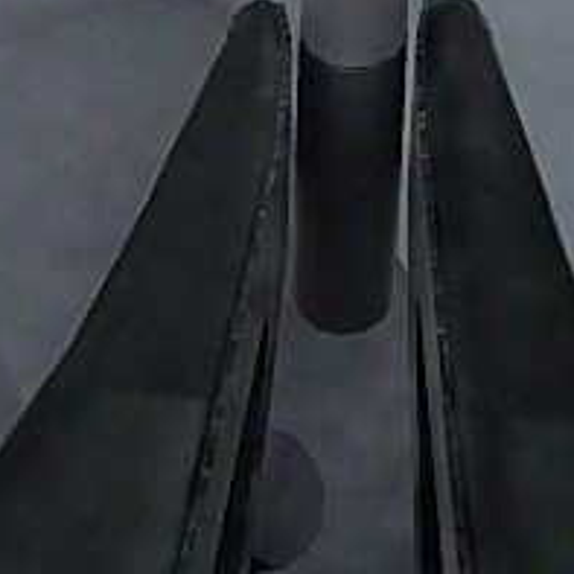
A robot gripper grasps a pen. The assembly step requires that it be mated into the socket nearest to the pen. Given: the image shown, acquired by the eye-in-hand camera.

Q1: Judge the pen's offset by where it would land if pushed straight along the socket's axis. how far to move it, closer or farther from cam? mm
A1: closer, 2.7 mm

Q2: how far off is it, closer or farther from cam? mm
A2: farther, 2.7 mm

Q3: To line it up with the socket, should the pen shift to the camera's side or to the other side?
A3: the camera's side

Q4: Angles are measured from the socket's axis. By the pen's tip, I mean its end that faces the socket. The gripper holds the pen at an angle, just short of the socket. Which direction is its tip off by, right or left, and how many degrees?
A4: Right, 9 degrees

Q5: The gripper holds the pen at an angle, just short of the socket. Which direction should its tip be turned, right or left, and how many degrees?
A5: Left, 9 degrees

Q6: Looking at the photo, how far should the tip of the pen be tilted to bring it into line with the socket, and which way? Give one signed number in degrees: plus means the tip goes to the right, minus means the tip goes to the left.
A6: -9°

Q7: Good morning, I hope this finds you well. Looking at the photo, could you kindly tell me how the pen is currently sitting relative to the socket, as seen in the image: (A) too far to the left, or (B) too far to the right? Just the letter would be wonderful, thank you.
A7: B

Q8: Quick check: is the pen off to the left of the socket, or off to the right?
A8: It's off to the right.

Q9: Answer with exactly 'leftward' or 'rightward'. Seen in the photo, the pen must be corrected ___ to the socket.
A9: leftward

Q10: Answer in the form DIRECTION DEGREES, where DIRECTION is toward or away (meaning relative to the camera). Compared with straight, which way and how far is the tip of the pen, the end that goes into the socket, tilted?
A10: toward 4

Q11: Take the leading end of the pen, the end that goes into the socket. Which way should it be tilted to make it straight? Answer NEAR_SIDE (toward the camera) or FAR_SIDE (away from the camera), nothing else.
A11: FAR_SIDE

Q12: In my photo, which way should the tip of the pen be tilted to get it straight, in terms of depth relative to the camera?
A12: Away from the camera
